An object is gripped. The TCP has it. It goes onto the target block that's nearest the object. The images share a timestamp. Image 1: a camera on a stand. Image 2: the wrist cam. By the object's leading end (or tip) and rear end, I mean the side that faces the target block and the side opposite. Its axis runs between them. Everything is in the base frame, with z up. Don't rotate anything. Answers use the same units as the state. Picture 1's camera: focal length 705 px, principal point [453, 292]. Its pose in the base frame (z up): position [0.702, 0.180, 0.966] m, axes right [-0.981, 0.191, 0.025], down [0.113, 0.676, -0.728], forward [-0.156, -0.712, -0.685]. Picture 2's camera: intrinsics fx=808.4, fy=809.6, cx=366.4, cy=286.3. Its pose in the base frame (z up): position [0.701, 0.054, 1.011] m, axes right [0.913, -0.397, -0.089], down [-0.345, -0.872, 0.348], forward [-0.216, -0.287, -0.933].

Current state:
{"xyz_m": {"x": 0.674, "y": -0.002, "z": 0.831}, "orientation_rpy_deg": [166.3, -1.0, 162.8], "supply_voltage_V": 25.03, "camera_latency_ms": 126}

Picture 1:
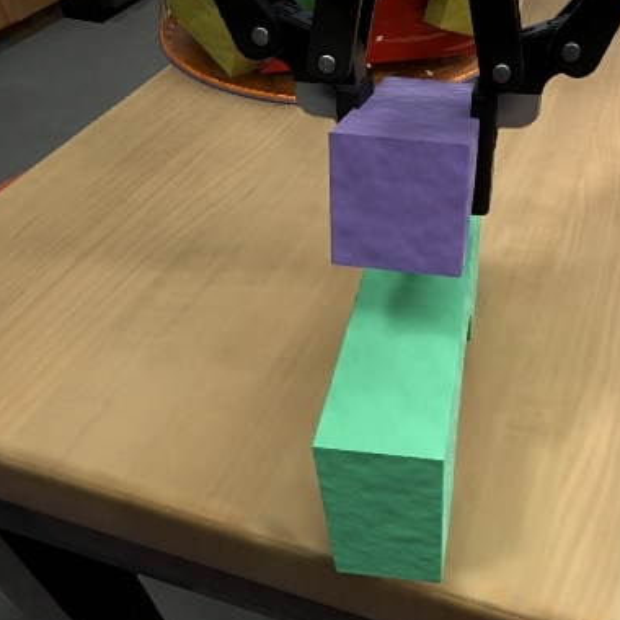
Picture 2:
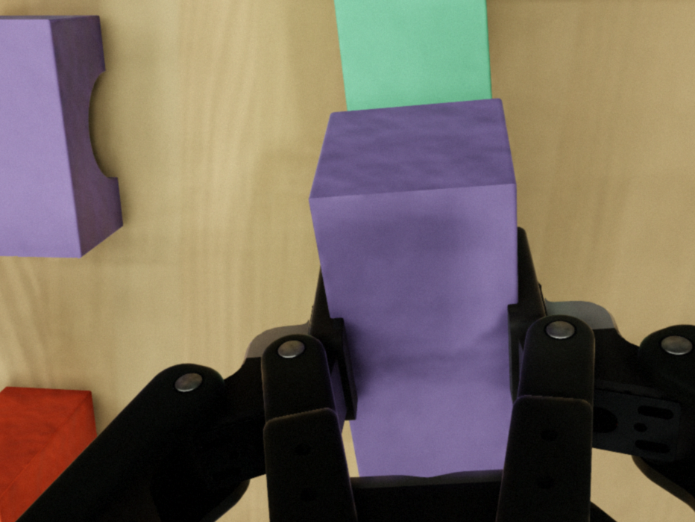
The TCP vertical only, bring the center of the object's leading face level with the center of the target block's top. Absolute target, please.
{"x": 0.674, "y": -0.002, "z": 0.809}

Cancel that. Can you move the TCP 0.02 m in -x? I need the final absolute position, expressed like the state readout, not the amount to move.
{"x": 0.654, "y": -0.002, "z": 0.831}
